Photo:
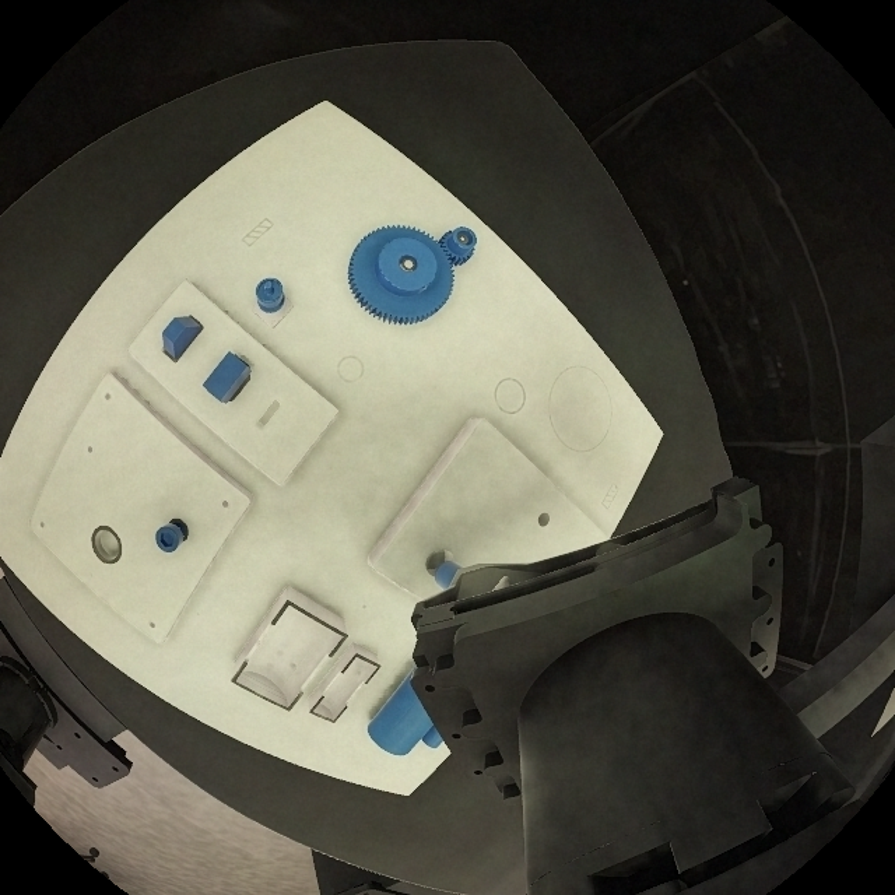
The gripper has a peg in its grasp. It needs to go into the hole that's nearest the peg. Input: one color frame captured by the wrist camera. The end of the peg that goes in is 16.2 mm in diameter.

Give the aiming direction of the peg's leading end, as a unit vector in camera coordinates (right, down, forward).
[-0.36, 0.05, 0.93]
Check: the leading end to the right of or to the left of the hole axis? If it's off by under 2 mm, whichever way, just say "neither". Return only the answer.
neither
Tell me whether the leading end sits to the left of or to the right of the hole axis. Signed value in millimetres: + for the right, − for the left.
1
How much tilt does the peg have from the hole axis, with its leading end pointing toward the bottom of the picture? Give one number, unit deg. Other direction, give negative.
4.7
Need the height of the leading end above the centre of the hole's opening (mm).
12 mm
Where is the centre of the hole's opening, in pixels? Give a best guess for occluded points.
(439,563)
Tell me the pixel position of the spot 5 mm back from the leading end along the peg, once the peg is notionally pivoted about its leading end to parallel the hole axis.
(451,577)
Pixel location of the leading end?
(448,574)
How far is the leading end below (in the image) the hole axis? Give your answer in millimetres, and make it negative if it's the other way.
3
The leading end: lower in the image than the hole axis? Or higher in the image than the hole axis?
Lower
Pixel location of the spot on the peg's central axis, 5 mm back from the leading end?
(451,577)
